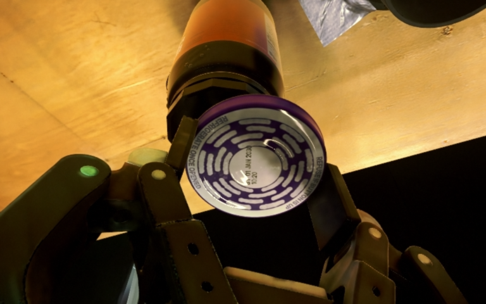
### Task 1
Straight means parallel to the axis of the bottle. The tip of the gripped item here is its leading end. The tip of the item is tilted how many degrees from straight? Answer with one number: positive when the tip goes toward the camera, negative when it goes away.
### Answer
-11°

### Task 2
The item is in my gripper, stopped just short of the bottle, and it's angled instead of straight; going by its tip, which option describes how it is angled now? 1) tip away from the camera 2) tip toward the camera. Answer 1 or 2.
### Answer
1

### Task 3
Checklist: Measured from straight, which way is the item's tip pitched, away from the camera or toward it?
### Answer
The tip is pitched 11° away from the camera.

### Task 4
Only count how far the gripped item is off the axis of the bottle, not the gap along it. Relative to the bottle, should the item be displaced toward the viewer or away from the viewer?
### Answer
Away from the viewer

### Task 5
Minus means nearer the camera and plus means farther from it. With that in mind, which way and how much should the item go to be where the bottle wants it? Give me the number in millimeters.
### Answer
+1.1 mm

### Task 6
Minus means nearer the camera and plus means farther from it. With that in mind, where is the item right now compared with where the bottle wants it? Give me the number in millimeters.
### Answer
-1.1 mm

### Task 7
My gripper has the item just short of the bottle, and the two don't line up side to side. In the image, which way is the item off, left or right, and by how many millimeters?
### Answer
Right, 16.5 mm
